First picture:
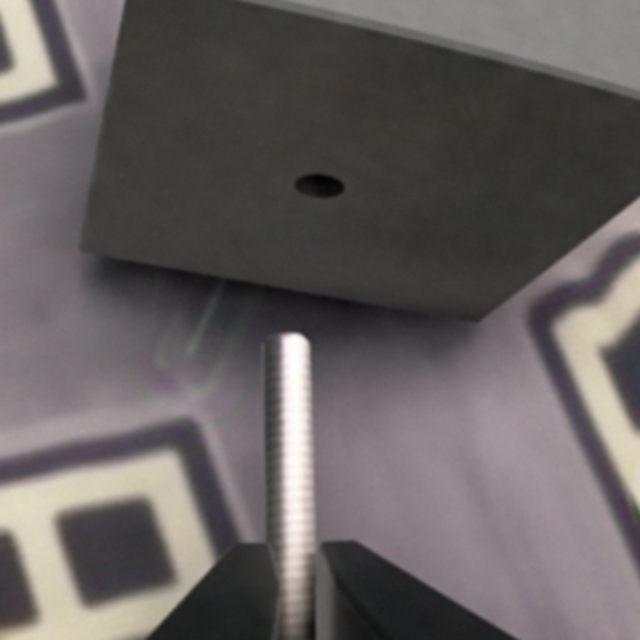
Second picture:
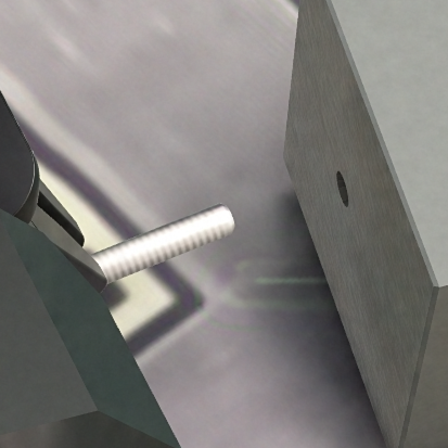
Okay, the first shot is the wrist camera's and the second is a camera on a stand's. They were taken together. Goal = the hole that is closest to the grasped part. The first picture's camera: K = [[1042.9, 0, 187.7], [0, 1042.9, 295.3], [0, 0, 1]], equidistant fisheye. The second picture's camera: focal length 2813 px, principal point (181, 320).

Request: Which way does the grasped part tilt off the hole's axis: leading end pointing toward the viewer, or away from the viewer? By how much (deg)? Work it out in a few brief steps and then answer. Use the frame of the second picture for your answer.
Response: If it were straight, the grasped part would be seen about 80° from end-on
It's seen about 79° from end-on
Its tail end leans 80 - 79 = 1° toward the viewer, so its leading end points away from the viewer
=> 1° away
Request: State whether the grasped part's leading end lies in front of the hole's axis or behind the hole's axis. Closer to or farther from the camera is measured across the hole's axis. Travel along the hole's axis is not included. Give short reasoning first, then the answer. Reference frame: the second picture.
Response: The second picture: leading end at (229, 216), hole at (342, 188)
The first picture: leading end at (285, 337), hole at (319, 186)
Let g be the gap along the axis, d the offset away from the second picture's camera, and s the offset downward in the second picture
s ≈ -0.1 mm
In the second picture it looks 18.8 mm out along the axis: 0.98 g + 0.21 d = 18.8
In the first picture it looks -2.4 mm across the axis (right is positive): -0.66 d + 0.75 s = -2.4
Solving: g = 18.4 mm, d = 3.5 mm
=> behind
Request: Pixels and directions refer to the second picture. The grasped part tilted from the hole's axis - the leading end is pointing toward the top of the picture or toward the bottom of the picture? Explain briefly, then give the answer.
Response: Leading end at (229, 216)
20 mm back along its center line: (116, 262)
If it were straight, that would be at (111, 246)
The difference has a component of 16.5 px toward the bottom of the picture
At about 6.2 px/mm, that's 16.5 / 6.2 = 2.7 mm
Its tail end leans asin(2.7 / 20) = 8° that way, so its leading end points toward the top of the picture
=> up
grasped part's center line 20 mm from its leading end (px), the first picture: (289, 511)
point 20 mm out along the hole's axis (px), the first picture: (306, 344)
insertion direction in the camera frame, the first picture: [0.12, -0.93, 0.35]
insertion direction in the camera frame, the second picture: [0.96, -0.24, 0.14]
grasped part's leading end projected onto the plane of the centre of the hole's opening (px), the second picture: (337, 189)
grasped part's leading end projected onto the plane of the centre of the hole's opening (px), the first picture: (298, 194)
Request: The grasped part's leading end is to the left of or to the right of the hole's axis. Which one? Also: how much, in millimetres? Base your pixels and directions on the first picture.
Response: 2.4 mm left
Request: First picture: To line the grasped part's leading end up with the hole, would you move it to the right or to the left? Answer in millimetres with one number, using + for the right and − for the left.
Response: +2.4
